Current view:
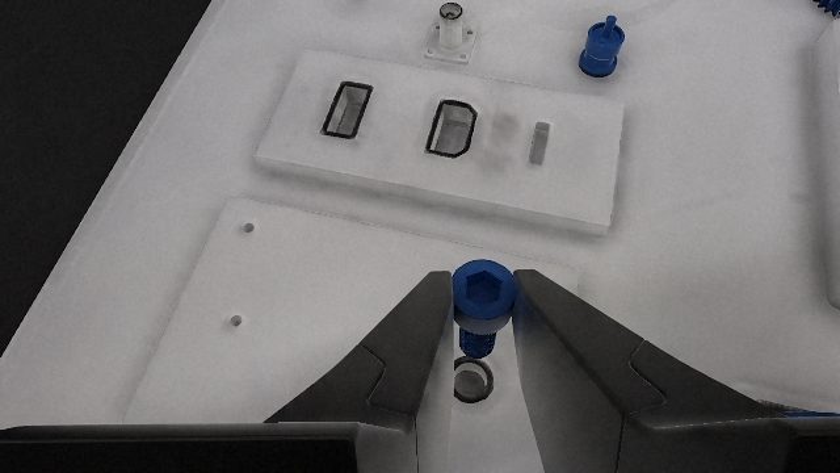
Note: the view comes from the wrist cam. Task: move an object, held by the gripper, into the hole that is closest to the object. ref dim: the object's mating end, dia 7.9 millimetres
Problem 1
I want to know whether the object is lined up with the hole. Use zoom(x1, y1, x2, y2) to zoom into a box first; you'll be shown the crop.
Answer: zoom(410, 260, 550, 400)
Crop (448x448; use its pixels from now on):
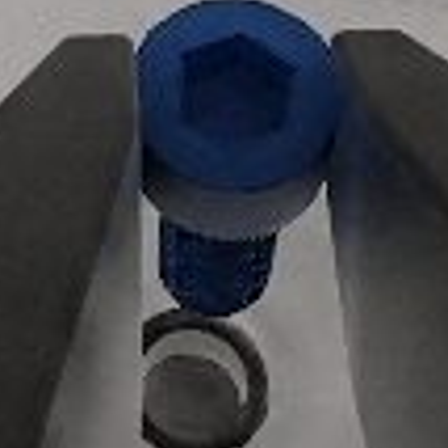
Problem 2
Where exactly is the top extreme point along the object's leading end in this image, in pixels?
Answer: (211, 210)
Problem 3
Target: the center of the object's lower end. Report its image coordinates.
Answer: (214, 264)
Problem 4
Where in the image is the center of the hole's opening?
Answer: (192, 383)
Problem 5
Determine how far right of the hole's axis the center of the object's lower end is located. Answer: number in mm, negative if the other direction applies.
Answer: 0.5
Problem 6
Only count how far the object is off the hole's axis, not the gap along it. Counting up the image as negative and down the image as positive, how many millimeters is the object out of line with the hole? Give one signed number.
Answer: -1.6 mm
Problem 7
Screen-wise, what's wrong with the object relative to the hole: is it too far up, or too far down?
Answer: It's too far up on the screen.
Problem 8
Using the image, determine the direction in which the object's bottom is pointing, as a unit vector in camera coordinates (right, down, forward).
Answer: [0.04, 0.52, 0.86]
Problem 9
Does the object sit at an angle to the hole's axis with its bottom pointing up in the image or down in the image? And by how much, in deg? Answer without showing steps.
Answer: down, 3.8°
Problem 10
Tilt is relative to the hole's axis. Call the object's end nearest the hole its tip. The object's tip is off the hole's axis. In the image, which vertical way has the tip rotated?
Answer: Down
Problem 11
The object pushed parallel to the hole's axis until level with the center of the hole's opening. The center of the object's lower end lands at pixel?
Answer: (197, 364)
